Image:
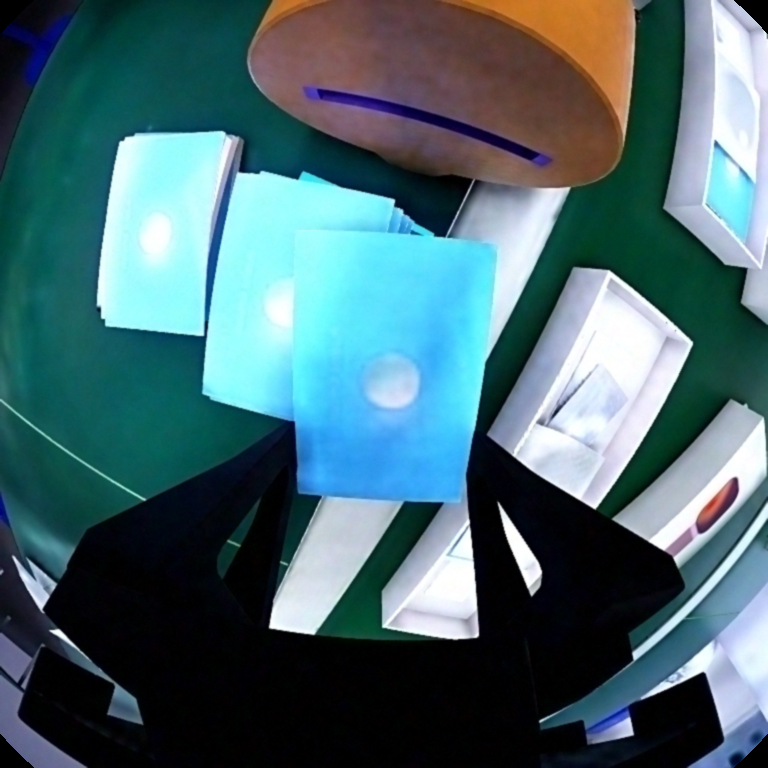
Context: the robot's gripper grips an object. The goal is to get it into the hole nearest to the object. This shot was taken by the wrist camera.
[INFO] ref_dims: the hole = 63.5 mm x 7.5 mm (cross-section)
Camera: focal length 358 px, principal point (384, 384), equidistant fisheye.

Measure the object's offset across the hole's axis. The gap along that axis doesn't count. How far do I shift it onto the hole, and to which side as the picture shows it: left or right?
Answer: 0.6 mm to the left
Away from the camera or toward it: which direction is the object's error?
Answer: Away from the camera.
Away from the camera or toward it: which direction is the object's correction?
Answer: Toward the camera.
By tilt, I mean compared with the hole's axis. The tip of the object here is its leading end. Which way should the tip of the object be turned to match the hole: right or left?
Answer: Right
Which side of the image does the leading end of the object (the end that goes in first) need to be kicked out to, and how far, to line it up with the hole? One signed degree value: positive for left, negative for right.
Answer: -12°
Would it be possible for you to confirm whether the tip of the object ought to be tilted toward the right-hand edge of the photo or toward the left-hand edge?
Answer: It ought to be tilted toward the right-hand edge.
